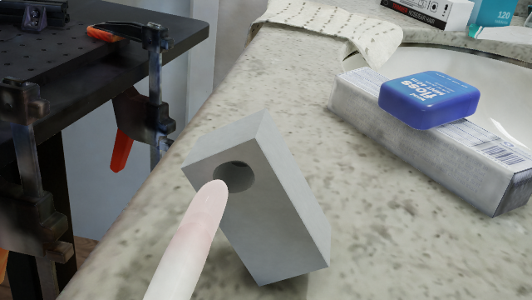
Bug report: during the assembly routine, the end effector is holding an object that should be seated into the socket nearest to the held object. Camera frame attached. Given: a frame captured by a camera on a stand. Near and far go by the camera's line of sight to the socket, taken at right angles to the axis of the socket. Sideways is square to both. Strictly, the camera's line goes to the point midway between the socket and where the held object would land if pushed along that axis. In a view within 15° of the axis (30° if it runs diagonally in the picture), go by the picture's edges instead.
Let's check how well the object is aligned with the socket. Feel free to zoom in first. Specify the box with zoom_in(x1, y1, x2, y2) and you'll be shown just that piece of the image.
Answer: zoom_in(160, 130, 290, 260)
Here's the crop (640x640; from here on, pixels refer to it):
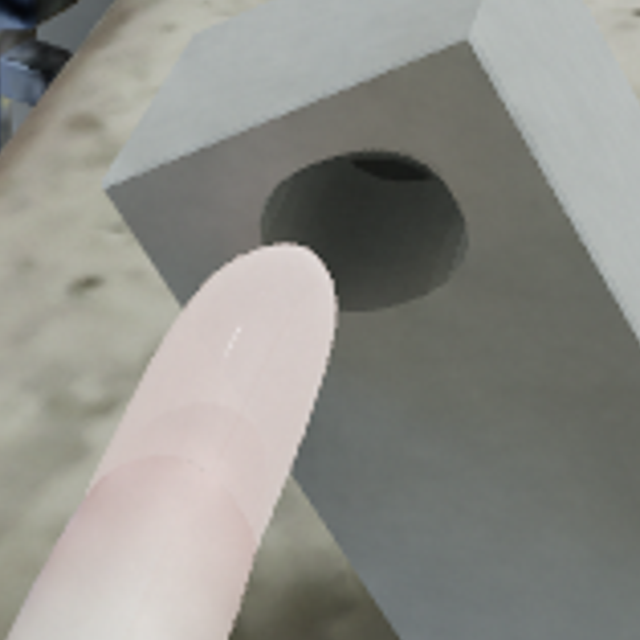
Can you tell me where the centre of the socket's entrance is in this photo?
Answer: [363, 232]
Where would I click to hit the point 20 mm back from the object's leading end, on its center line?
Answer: [203, 447]
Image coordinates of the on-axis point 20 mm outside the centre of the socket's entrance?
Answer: [294, 401]
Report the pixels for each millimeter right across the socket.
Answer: 14.2
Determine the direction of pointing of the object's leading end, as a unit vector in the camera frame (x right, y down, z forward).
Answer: [0.16, -0.49, 0.86]
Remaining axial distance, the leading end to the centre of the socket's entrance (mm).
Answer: 0.1 mm
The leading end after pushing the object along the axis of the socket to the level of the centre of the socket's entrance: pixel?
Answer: [282, 271]
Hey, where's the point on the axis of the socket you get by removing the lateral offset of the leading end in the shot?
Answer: [362, 233]
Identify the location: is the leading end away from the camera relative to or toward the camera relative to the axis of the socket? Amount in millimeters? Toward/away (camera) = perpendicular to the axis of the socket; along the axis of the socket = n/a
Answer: Away, 5.8 mm
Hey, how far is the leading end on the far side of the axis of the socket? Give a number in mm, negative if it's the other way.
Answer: 5.8
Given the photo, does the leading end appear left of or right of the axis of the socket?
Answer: Left
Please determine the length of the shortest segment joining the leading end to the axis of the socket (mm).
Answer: 7.2 mm
